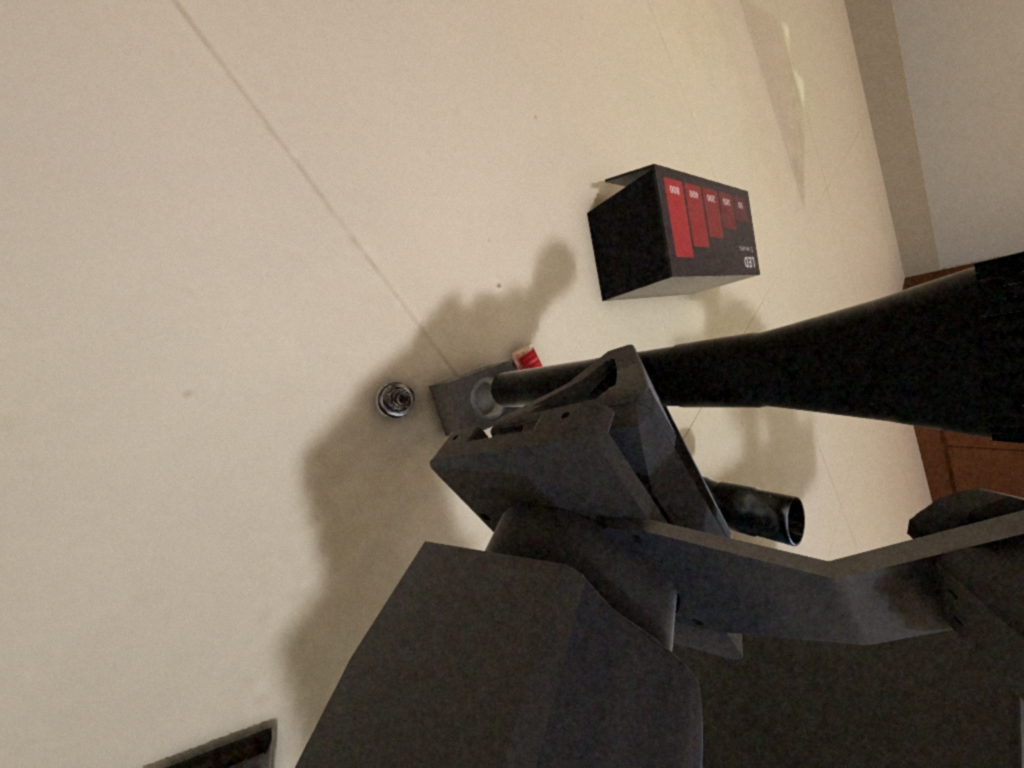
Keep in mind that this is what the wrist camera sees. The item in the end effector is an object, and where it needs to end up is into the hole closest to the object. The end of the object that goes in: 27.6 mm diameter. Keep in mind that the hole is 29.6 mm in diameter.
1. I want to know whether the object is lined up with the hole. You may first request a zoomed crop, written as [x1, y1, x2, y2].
[450, 320, 570, 440]
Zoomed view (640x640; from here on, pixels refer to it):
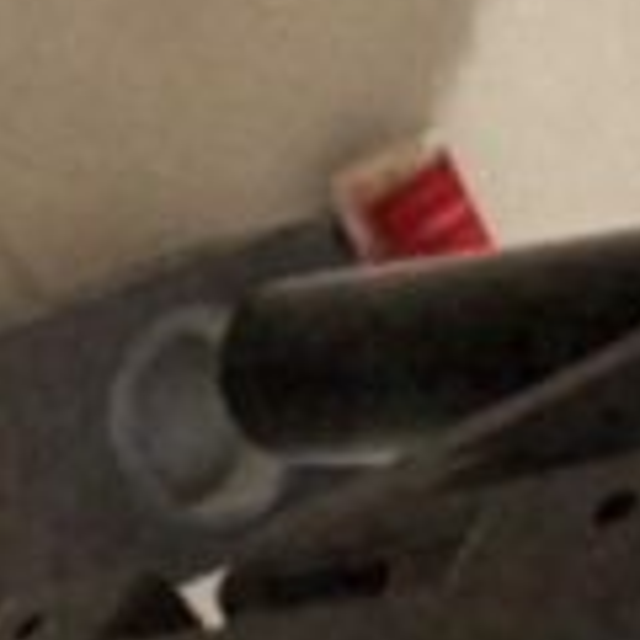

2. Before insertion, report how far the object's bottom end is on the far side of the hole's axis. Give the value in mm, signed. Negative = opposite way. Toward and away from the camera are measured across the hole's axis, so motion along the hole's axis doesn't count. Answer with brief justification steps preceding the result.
Leading end at x=294, y=370, hole at x=212, y=415
Gap along the axis ≈ 3.8 mm
Pushed straight in, it lands at x=281, y=372
Its miss has a component of 71.5 px to the far side
Scale that way ≈ 5.73 px/mm
Offset = 71.5 / 5.73 = 12.5 mm
Answer: 12.5

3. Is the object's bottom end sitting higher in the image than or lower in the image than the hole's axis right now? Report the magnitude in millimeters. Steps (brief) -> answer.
Leading end at x=294, y=370, hole at x=212, y=415
Gap along the axis ≈ 3.8 mm
Pushed straight in, it lands at x=281, y=372
Its miss has a component of 39.2 px toward the top of the picture
Scale that way ≈ 6.6 px/mm
Offset = 39.2 / 6.6 = 5.9 mm
Answer: Higher, 5.9 mm

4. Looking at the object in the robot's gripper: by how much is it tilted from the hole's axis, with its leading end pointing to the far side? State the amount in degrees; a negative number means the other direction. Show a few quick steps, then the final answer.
Leading end at x=294, y=370
50 mm back along its center line: x=512, y=353
If it were straight, that would be at x=497, y=354
The difference has a component of 14.3 px to the far side
At about 6.16 px/mm, that's 14.3 / 6.16 = 2.3 mm
Its tail end leans asin(2.3 / 50) = 3° that way, so its leading end points to the near side
Answer: -3
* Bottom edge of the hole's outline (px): x=218, y=515
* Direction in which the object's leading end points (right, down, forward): [-0.58, 0.06, 0.81]
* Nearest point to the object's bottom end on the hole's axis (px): x=224, y=415
